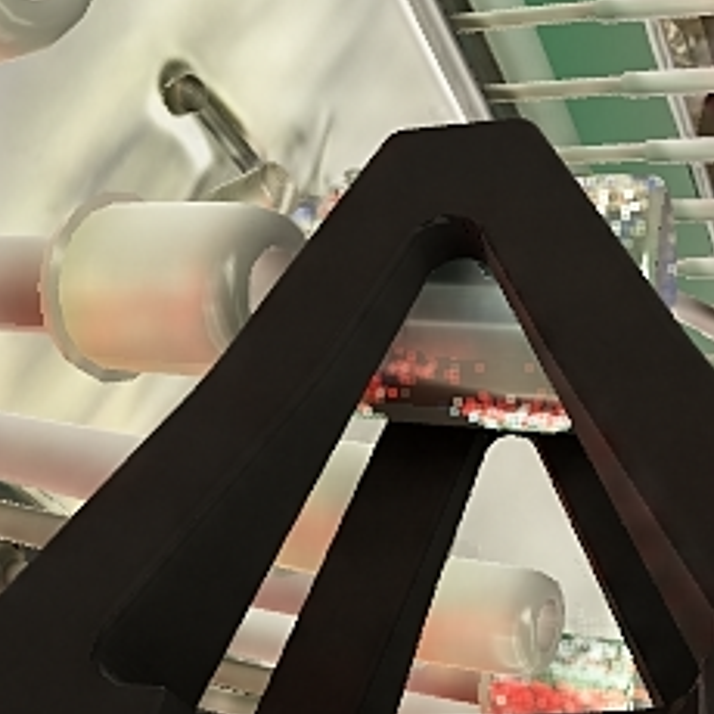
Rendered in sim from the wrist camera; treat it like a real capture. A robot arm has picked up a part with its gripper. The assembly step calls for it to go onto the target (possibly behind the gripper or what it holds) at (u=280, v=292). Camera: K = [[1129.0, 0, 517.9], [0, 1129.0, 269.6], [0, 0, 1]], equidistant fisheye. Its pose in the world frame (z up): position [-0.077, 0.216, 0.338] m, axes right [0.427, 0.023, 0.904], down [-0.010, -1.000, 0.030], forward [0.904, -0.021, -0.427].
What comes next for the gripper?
Swing the part's rear end 13 degrees toward the viewer, pivoting on its leading end. Move the part 5.5 mm away from the viewer. Then guide it straight on.
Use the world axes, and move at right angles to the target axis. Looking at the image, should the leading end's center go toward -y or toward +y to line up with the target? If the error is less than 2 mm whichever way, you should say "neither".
neither
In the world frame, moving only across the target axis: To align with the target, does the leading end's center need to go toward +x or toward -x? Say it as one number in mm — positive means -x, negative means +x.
-5.4
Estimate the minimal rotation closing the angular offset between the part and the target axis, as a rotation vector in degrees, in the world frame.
[-1, -13, 0]
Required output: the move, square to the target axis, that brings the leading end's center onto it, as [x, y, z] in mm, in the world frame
[5.4, -0.7, 0.0]
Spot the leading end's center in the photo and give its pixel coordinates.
[350, 293]
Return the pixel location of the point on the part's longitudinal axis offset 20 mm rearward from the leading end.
[541, 301]
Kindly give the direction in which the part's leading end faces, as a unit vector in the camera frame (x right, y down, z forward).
[-0.98, -0.04, 0.20]
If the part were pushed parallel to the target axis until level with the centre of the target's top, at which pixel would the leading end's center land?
[250, 288]
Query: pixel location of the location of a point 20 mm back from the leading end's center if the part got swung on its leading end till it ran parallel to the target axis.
[526, 301]
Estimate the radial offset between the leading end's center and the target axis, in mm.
5.5
